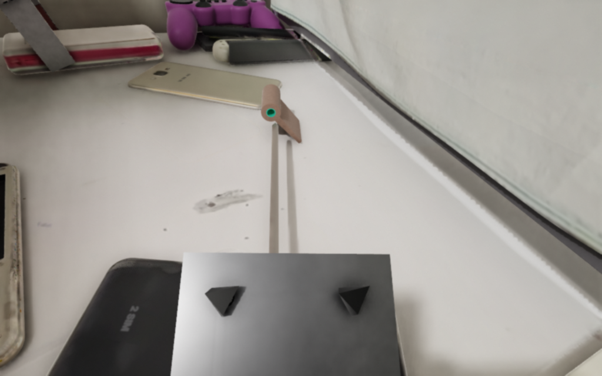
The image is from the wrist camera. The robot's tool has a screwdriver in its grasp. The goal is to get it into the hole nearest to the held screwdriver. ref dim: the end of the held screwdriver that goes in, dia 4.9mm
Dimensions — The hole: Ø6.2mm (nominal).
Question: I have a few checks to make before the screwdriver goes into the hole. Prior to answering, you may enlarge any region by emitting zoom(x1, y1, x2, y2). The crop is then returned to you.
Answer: zoom(230, 70, 330, 170)
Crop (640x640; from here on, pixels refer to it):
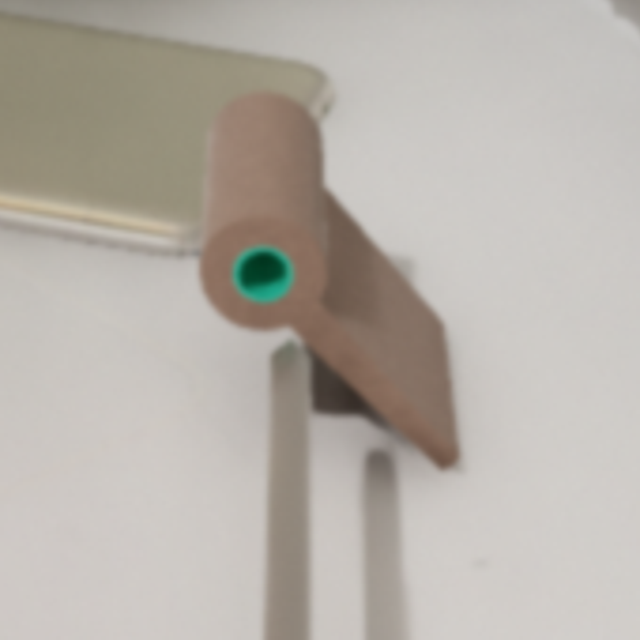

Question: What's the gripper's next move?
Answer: Move the screwdriver 3.4 mm left and 3.8 mm closer to the camera. Then guide it straight in.

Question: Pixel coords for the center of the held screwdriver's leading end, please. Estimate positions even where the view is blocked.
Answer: (290, 341)

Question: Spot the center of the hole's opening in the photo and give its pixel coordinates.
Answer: (263, 274)

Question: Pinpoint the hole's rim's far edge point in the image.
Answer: (263, 297)

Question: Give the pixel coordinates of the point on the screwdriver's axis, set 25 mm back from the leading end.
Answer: (289, 446)

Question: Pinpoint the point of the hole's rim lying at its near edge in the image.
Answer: (263, 251)

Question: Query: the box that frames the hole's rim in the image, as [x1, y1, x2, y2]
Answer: [238, 251, 288, 297]

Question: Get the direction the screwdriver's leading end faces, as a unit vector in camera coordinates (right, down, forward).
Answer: [-0.05, -0.63, 0.77]

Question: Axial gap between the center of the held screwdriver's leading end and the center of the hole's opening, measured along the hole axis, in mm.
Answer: 10.0 mm

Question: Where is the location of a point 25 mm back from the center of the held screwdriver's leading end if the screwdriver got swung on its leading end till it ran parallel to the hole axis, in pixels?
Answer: (291, 446)

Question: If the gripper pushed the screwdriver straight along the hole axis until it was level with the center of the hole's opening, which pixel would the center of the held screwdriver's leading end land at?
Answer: (290, 303)

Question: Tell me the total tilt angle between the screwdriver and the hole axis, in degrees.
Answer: 0
